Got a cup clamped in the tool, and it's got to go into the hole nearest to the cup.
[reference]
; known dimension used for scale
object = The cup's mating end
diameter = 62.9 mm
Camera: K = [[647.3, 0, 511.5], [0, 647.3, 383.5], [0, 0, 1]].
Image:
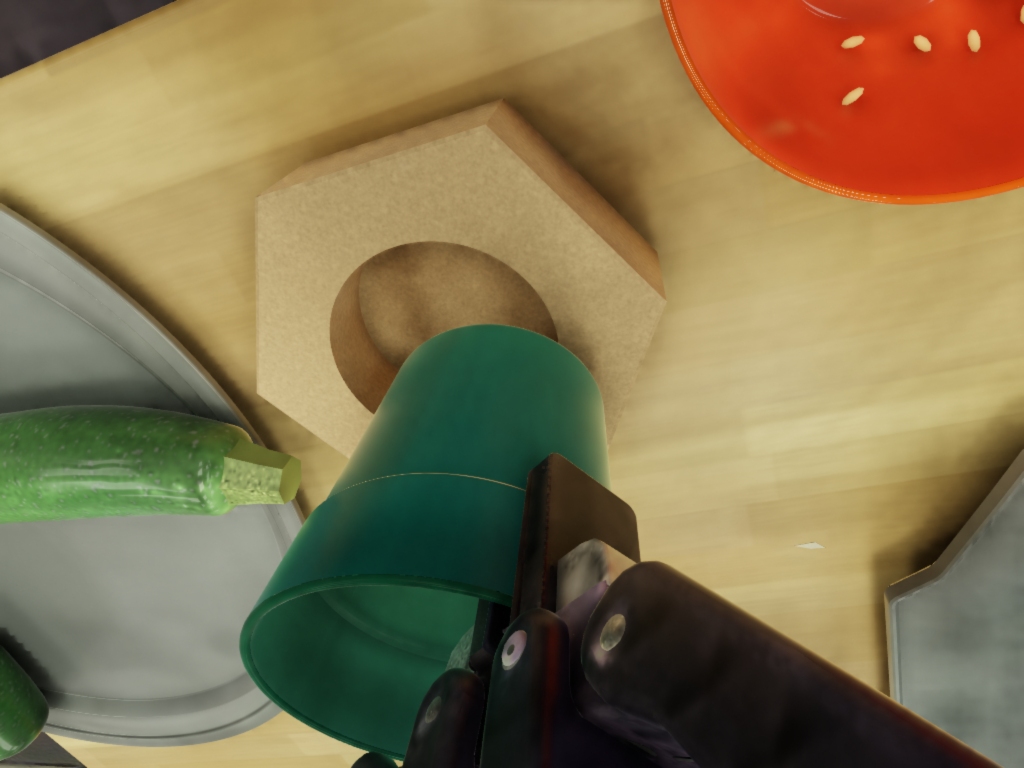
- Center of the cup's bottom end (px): (499, 404)
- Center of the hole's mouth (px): (443, 352)
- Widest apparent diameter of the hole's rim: 235 px
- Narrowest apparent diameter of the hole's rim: 196 px
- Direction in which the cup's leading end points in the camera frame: [0.12, -0.64, 0.76]
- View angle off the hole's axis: 33 degrees
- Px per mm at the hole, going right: 3.6
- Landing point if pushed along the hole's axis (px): (501, 393)
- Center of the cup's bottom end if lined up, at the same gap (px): (439, 362)
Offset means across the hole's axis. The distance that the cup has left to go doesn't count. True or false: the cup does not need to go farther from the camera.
True
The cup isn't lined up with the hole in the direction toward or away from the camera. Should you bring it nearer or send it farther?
Nearer
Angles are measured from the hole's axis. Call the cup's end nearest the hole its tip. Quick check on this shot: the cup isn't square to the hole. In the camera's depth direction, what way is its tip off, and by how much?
Toward the camera, 7°
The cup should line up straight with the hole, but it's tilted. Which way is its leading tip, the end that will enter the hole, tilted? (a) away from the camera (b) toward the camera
b
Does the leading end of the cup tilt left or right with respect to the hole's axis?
Left
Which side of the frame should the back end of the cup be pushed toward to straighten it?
Left
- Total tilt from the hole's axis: 7 degrees
